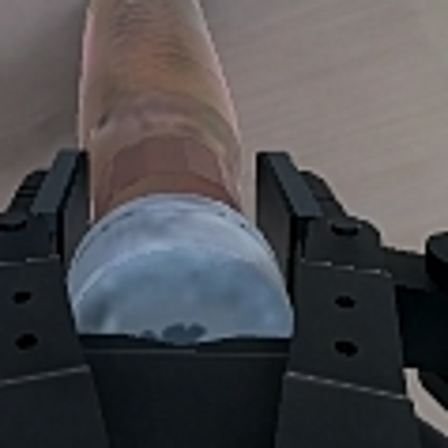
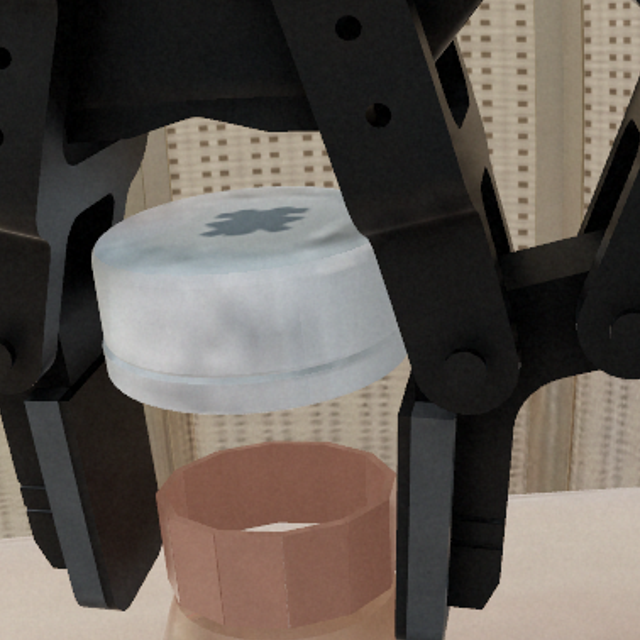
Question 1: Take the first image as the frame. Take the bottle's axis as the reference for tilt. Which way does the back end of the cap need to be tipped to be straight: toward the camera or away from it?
The back end needs to be tipped away from the camera.
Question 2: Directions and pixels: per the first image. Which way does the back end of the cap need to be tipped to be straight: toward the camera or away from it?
The back end needs to be tipped away from the camera.
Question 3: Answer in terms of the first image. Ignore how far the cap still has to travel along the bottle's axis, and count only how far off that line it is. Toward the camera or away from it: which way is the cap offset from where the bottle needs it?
Toward
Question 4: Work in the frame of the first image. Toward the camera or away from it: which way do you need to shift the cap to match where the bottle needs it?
Away
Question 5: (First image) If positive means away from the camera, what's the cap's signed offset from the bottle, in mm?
-3.2 mm
